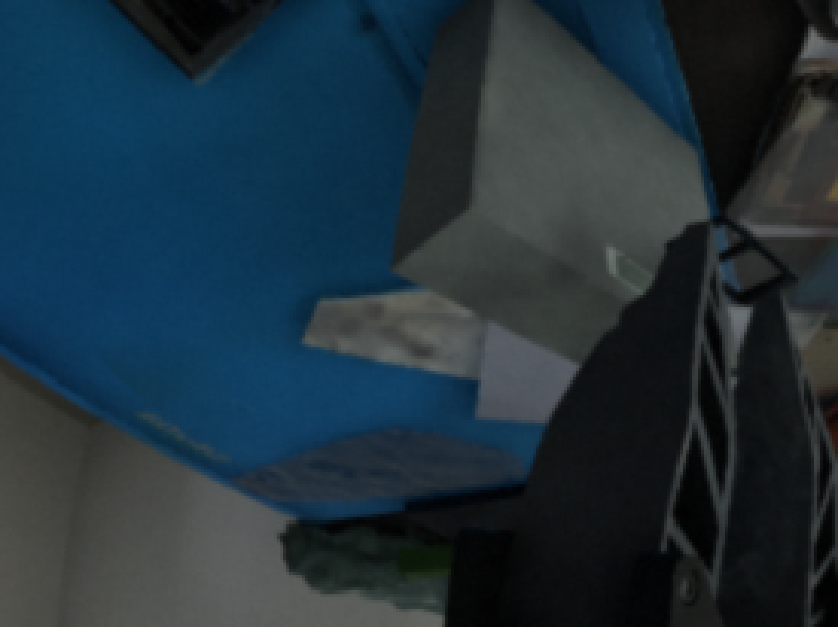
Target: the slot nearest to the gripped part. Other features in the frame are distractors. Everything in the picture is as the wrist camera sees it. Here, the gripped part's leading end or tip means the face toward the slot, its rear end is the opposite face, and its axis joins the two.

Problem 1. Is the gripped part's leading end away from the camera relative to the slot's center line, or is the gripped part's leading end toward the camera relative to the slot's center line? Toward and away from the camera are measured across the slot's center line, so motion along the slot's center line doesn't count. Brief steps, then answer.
Leading end at (705, 278), slot at (668, 298)
Gap along the axis ≈ 12.8 mm
Pushed straight in, it lands at (654, 305)
Its miss has a component of 15.7 px toward the camera
Scale that way ≈ 2.11 px/mm
Offset = 15.7 / 2.11 = 7.4 mm
Answer: toward
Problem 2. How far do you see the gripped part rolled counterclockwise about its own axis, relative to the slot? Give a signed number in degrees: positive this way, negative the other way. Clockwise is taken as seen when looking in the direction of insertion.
4
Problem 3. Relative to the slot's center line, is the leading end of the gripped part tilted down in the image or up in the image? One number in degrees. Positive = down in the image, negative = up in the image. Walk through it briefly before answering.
Leading end at (705, 278)
10 mm back along its center line: (748, 258)
If it were straight, that would be at (747, 257)
The difference has a component of 1.4 px down in the image
At about 5.16 px/mm, that's 1.4 / 5.16 = 0.3 mm
Its rear end leans asin(0.3 / 10) = 2° that way, so its leading end points up in the image
Answer: -2
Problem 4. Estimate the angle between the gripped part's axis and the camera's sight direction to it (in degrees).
67°
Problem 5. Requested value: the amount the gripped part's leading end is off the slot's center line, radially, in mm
7.5 mm
